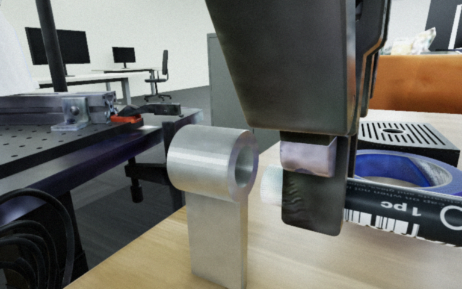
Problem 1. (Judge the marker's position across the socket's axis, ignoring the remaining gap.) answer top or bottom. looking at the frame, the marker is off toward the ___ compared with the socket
bottom
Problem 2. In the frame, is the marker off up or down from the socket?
down
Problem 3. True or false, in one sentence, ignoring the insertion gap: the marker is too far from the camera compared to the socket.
True, it is too far from the camera.
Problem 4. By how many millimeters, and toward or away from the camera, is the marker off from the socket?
3.3 mm away from the camera.
